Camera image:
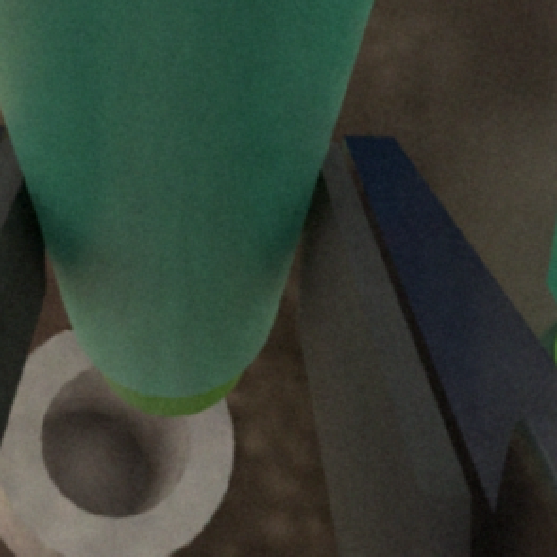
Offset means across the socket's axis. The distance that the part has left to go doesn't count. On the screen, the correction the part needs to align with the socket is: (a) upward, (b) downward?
(b) downward
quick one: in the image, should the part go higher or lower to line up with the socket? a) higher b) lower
b
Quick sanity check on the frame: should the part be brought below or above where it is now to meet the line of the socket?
Below
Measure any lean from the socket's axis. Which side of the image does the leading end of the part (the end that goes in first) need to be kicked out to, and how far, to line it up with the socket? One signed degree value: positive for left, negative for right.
12°
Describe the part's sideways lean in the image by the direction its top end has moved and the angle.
Left, 12°
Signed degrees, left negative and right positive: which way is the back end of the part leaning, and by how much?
-12°
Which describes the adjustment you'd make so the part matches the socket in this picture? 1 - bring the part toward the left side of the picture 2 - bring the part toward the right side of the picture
1
